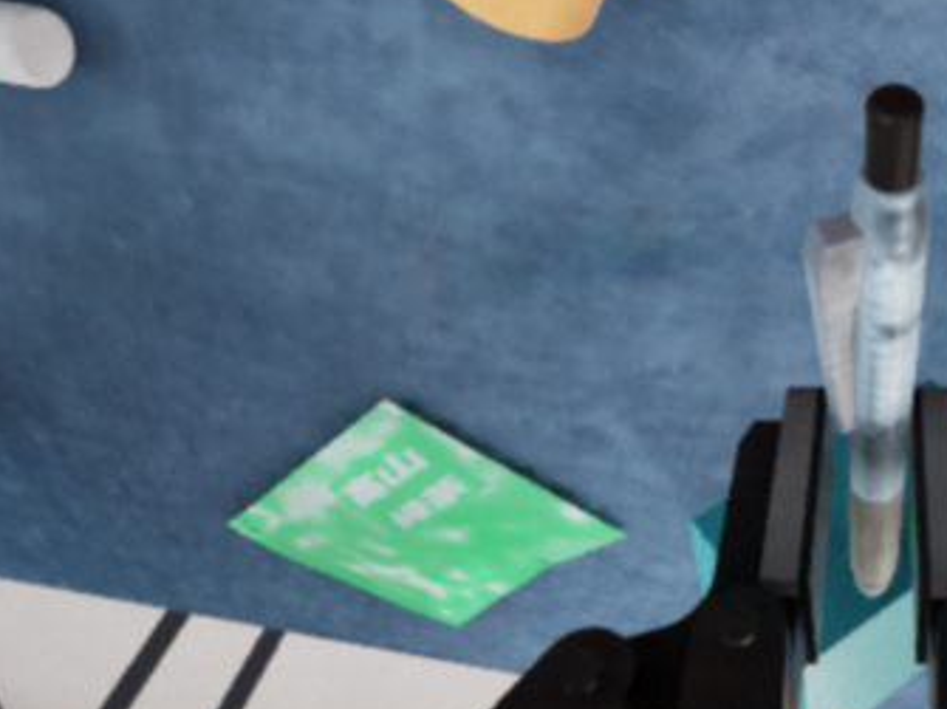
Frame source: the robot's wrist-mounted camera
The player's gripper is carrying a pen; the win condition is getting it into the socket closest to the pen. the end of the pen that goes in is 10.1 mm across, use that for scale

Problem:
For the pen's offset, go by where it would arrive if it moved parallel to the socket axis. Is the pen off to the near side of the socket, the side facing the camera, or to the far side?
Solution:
near

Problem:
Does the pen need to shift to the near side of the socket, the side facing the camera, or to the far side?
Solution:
far

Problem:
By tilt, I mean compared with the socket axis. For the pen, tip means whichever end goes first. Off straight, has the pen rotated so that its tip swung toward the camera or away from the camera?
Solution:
Away from the camera

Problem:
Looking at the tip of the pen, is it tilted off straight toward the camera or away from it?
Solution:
Away

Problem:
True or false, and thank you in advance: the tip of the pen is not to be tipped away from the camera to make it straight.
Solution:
True
